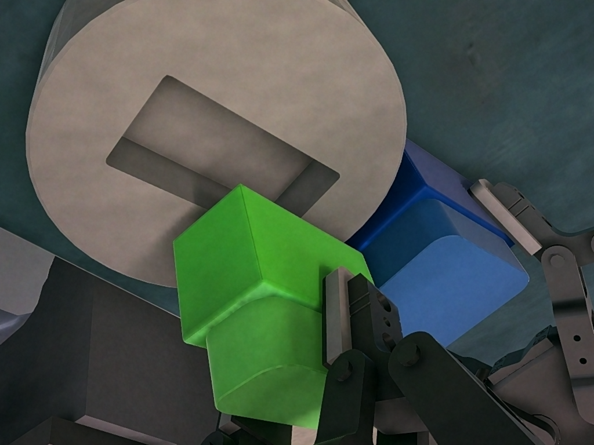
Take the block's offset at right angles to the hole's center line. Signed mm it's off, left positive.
-8 mm

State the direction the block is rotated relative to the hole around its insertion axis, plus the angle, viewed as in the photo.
clockwise, 6°

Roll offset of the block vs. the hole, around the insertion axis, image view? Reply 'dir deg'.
cw 6

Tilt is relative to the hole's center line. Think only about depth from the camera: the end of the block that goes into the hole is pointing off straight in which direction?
Toward the camera

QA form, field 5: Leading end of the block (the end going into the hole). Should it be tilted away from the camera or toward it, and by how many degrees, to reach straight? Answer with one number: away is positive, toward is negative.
6°

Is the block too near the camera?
No
